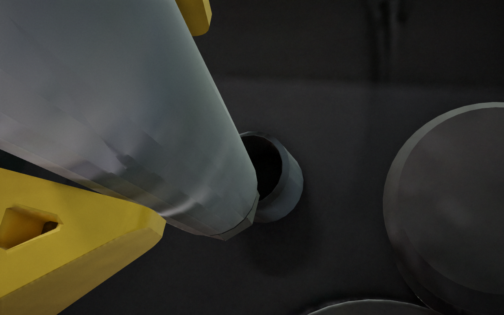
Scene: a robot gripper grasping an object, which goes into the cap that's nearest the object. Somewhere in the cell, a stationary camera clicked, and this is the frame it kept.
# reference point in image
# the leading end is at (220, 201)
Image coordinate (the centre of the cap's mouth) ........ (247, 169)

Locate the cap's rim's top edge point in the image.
(247, 135)
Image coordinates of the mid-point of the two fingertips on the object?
(183, 105)
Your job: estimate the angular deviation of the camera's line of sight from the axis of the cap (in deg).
27°
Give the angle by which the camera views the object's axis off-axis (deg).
15°
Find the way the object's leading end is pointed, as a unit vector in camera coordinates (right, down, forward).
[0.11, 0.27, 0.96]
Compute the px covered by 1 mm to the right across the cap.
3.1
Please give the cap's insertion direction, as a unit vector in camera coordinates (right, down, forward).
[0.34, 0.31, 0.89]
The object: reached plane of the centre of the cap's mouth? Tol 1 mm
no
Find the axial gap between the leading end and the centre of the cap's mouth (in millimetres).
19.4 mm
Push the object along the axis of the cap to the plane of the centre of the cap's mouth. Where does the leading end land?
(246, 217)
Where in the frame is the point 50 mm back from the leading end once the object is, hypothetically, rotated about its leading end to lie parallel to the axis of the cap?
(114, 136)
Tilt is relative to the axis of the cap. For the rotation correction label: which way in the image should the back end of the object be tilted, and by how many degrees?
Left, 13°
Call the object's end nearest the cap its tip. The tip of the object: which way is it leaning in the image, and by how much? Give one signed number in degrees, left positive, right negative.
13°
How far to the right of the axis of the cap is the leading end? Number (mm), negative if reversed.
-0.4
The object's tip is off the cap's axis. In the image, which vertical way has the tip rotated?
Up
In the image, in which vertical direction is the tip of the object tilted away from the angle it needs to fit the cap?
Up
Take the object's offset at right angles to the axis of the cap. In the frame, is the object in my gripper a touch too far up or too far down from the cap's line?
down
